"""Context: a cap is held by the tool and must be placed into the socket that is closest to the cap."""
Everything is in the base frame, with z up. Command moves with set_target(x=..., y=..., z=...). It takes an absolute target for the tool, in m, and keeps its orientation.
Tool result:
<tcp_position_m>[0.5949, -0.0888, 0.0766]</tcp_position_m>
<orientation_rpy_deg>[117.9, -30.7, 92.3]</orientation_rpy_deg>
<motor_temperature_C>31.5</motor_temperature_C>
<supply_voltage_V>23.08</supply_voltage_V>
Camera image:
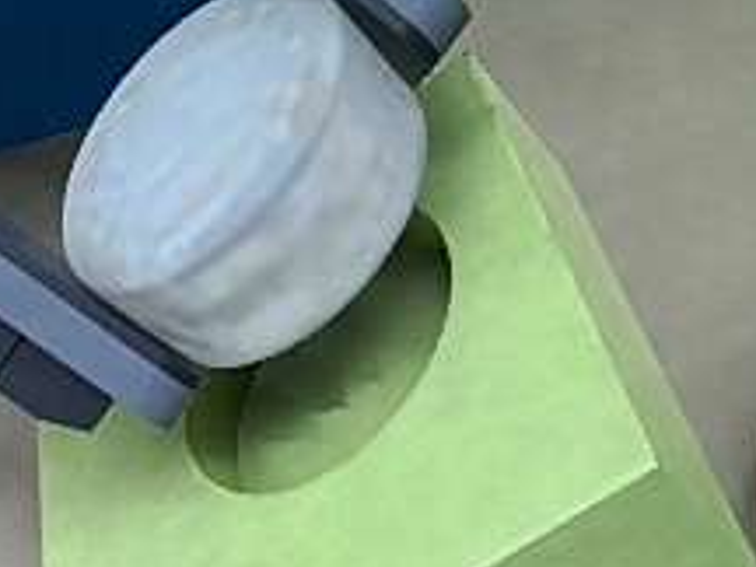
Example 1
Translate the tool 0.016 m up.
set_target(x=0.5949, y=-0.0888, z=0.0926)
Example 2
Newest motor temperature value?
31.5 C
